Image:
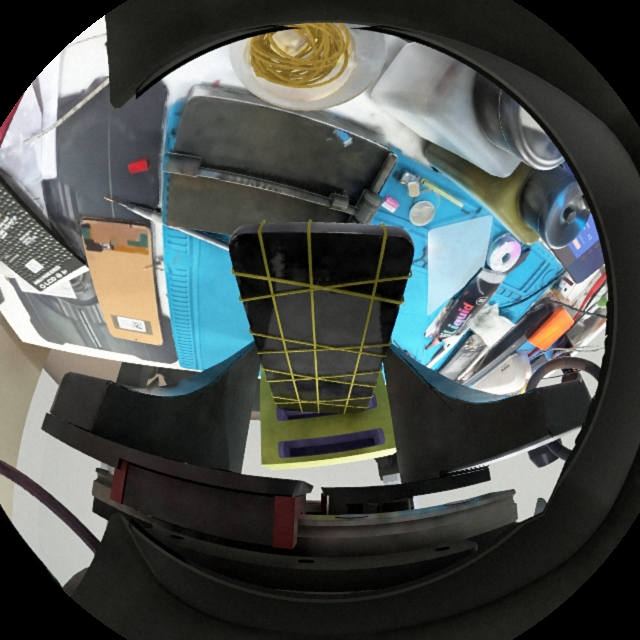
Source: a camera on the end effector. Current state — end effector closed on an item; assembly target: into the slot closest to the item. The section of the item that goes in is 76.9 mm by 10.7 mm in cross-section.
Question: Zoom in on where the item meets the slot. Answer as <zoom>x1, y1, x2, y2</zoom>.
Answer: <zoom>160, 180, 460, 480</zoom>
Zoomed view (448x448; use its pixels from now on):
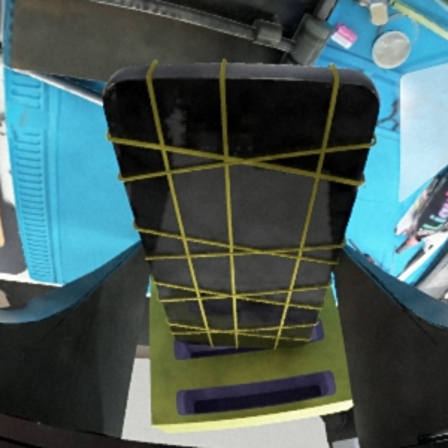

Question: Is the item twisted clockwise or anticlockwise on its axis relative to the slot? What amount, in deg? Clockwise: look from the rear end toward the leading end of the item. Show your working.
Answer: Across its leading end, its midline runs from (187, 338) to (295, 342)
Matched to the slot, that would run from (187, 346) to (295, 335)
So it's rolled about 9° clockwise
So: 9 degrees clockwise

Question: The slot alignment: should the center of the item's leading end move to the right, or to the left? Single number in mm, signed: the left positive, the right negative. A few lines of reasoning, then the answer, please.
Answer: Leading end at (241, 341), slot at (248, 340)
Gap along the axis ≈ 2.7 mm
Pushed straight in, it lands at (241, 343)
Its miss has a component of 7.2 px to the left
Scale that way ≈ 1.72 px/mm
Offset = 7.2 / 1.72 = 4.2 mm
So: -4.2

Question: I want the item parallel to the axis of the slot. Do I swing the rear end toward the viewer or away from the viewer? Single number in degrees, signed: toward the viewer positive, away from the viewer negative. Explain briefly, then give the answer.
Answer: Leading end at (241, 341)
50 mm back along its center line: (241, 299)
If it were straight, that would be at (233, 305)
The difference has a component of 4.1 px away from the viewer
At about 1.93 px/mm, that's 4.1 / 1.93 = 2.1 mm
Its rear end leans asin(2.1 / 50) = 2° that way, so its leading end points toward the viewer
So: +2

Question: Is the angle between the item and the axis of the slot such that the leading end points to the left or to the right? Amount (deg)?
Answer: 5 degrees left

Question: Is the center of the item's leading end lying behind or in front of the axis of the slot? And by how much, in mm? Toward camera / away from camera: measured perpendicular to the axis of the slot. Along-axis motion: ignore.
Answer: 1.1 mm in front

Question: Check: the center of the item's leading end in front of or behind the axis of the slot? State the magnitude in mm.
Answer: 1.1 mm in front
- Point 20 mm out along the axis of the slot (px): (246, 327)
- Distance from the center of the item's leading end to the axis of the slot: 4.3 mm
